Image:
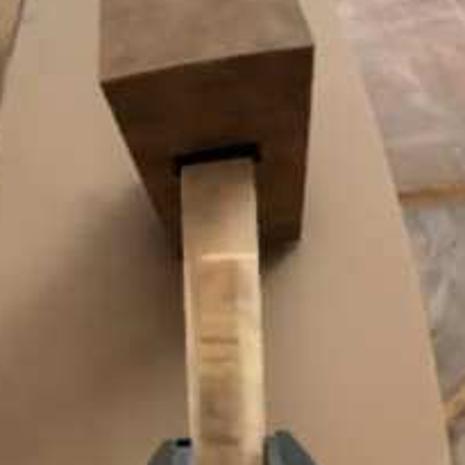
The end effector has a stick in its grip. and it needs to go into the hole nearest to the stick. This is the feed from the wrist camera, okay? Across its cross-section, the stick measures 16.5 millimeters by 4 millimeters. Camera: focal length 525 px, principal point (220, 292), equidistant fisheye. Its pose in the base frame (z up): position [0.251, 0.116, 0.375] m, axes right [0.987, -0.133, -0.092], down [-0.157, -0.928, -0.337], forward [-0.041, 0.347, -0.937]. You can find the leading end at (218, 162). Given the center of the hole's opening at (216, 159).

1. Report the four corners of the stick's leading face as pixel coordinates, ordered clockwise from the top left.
(183, 160), (253, 155), (253, 165), (185, 169)
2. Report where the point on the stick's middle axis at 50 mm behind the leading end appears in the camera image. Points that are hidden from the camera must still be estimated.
(230, 379)
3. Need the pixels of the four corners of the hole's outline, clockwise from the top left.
(168, 156), (260, 141), (262, 162), (175, 177)
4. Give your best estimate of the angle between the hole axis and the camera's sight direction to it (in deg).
55°
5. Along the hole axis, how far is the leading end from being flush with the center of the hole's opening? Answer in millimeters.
2 mm
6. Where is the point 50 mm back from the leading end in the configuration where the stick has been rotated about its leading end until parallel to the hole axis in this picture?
(252, 376)
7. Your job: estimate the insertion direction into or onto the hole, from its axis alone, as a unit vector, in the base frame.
[0.00, 1.00, 0.00]
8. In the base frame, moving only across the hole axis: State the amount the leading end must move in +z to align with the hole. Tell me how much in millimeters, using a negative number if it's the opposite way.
-2
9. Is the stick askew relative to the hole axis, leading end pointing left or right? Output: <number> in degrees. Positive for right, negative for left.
5
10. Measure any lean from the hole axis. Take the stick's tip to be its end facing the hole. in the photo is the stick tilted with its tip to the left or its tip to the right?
right
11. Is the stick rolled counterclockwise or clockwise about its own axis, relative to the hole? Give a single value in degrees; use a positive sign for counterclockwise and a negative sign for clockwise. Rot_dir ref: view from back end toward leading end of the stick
-3
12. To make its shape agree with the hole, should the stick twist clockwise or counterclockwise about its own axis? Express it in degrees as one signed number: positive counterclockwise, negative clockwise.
3
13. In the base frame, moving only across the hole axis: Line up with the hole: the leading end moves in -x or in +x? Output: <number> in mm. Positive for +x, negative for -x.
0
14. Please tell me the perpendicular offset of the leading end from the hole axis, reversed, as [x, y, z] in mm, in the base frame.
[-0.4, 0.0, -1.8]
